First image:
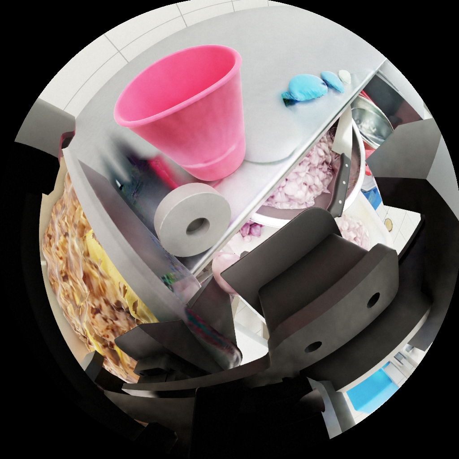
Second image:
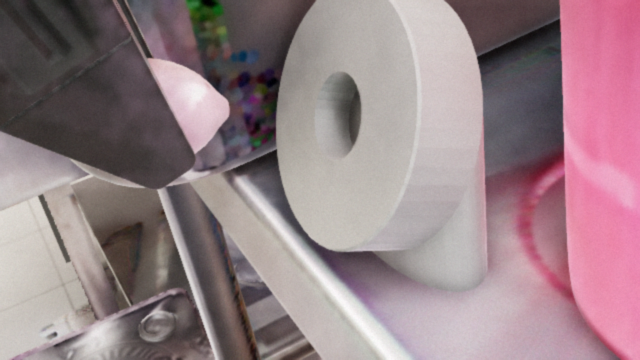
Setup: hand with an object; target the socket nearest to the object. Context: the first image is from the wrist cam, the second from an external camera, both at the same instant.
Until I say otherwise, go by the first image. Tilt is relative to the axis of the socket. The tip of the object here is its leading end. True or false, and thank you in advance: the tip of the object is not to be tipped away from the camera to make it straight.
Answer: False
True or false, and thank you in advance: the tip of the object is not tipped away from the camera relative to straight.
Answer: True
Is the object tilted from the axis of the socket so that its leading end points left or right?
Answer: Left
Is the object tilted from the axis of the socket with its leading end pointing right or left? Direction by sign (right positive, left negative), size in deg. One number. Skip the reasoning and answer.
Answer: -2
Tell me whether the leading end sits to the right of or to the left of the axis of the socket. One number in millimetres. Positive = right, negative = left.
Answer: 0
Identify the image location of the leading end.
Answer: (215, 253)
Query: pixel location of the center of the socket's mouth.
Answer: (198, 228)
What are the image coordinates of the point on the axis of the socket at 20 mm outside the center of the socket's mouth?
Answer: (210, 245)
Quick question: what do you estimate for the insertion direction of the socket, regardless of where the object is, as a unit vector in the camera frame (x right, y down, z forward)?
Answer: [-0.55, -0.60, 0.58]
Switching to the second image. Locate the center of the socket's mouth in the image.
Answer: (336, 116)
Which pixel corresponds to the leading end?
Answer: (228, 108)
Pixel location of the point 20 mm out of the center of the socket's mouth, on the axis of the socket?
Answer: (260, 110)
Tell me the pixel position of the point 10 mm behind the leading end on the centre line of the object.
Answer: (184, 111)
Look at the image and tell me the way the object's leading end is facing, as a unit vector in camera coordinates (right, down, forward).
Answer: [0.89, -0.10, 0.45]
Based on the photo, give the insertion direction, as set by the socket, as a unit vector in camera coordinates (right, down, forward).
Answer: [0.86, 0.02, 0.51]
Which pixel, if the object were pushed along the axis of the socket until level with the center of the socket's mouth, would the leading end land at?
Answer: (336, 116)
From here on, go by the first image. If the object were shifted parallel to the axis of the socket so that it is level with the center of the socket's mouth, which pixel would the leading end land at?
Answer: (198, 229)
